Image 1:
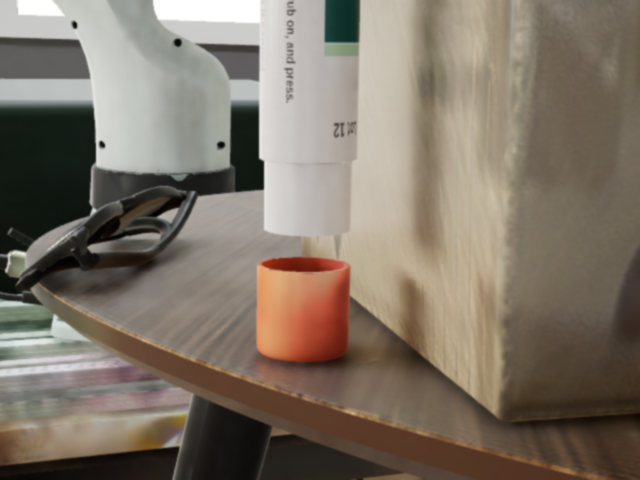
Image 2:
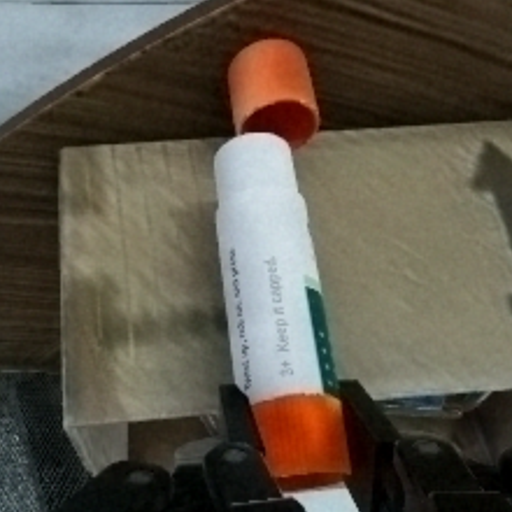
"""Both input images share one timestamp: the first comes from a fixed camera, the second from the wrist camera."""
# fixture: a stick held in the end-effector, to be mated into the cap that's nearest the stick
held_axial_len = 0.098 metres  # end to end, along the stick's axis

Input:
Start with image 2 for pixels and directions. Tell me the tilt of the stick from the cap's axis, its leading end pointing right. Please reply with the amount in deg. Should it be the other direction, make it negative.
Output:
1
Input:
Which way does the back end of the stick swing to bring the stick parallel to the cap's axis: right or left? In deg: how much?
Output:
right, 1 deg
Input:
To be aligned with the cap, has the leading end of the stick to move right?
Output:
yes
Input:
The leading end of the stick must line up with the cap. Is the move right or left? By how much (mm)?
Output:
right, 9 mm
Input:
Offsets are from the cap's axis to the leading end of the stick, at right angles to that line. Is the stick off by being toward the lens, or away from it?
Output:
Toward the lens, 4 mm.
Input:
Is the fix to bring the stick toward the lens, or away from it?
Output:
Away from the lens, 4 mm.
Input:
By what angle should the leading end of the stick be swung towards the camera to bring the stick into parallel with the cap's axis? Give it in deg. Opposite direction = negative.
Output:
1
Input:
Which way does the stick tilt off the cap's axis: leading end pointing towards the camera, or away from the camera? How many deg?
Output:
away, 1 deg
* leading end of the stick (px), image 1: [307, 229]
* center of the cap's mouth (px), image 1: [303, 264]
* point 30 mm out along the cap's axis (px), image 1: [305, 158]
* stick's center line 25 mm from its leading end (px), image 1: [308, 137]
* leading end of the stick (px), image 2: [252, 159]
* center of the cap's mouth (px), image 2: [277, 129]
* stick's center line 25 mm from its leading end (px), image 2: [262, 228]
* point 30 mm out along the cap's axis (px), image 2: [293, 210]
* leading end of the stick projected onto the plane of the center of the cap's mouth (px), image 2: [247, 128]
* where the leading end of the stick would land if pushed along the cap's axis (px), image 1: [306, 270]
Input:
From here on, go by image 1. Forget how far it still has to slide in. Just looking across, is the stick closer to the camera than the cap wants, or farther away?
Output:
closer
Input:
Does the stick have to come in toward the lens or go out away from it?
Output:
out
